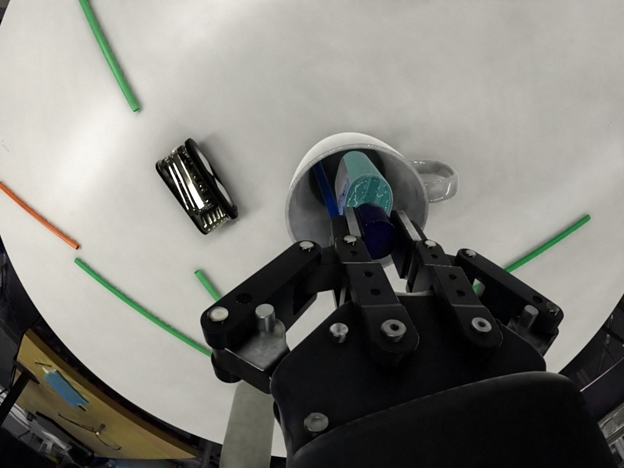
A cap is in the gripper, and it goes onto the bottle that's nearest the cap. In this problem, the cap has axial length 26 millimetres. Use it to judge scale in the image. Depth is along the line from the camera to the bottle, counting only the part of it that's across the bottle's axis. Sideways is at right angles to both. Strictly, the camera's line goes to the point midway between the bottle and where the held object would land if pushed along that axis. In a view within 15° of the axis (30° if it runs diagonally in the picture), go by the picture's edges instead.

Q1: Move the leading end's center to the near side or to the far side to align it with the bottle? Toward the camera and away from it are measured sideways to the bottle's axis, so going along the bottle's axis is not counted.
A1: Far side
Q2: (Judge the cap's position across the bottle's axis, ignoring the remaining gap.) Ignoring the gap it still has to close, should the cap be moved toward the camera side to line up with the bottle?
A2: No
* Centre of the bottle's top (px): (368, 216)
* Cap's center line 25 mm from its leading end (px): (376, 240)
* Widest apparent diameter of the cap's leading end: 38 px
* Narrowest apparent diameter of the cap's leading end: 34 px
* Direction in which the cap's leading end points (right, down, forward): [0.01, -0.46, 0.89]
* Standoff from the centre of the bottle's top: 13 mm
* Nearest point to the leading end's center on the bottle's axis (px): (371, 225)
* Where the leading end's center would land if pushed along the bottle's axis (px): (365, 211)
